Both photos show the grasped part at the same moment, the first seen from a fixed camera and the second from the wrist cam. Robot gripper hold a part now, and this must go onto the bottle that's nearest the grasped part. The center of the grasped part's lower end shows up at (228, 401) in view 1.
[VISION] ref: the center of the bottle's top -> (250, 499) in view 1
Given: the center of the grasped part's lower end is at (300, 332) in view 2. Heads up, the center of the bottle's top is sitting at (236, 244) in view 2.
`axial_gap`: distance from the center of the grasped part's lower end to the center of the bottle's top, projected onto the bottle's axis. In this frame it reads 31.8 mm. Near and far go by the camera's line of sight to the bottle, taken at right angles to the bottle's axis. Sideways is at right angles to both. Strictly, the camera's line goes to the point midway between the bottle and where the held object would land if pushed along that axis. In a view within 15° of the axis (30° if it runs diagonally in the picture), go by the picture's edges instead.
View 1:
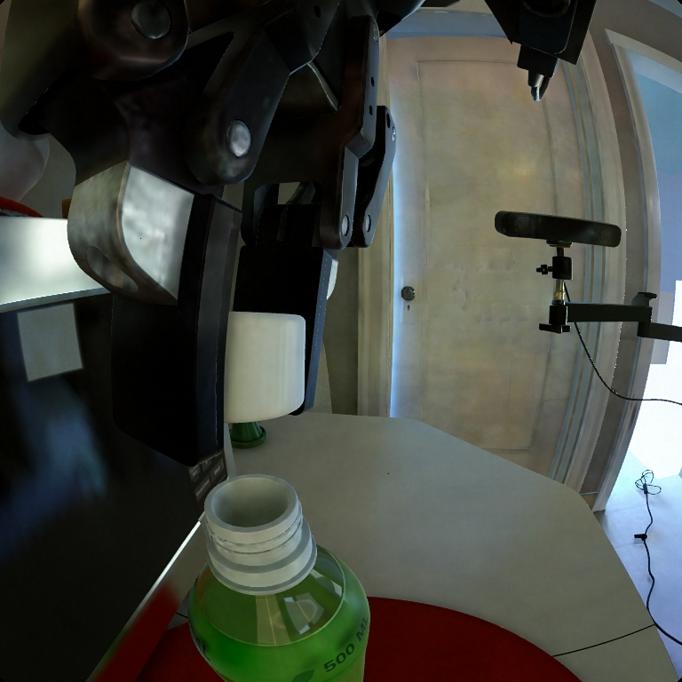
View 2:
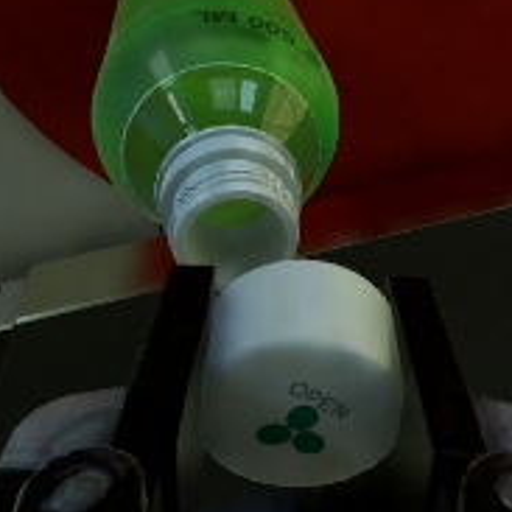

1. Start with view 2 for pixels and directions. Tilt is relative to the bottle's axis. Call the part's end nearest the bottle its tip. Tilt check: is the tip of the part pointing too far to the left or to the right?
right

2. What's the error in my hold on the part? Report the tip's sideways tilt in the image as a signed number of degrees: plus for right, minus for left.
10°

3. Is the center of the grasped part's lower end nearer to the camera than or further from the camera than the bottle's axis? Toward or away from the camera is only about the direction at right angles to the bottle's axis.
Nearer

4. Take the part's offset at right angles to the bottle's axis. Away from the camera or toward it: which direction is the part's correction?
Away from the camera.

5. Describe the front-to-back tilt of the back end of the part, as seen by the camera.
Leaning toward the camera

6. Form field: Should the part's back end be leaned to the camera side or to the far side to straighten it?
The back end should be leaned 2° to the far side.
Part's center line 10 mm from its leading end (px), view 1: (227, 351)
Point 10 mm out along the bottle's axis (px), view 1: (244, 469)
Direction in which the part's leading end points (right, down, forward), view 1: [-0.04, 1.00, 0.05]
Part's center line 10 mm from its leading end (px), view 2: (300, 380)
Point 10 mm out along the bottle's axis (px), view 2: (241, 274)
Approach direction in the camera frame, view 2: [-0.20, -0.50, 0.84]
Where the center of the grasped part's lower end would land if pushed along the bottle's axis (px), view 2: (274, 222)
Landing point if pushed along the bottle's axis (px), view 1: (249, 522)

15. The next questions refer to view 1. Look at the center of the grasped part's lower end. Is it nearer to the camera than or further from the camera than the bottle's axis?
Nearer

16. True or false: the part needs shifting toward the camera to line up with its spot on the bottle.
False

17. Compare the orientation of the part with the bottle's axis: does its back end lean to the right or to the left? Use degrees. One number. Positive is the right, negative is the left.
+6

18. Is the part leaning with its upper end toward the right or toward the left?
Its upper end is leaning toward the right.
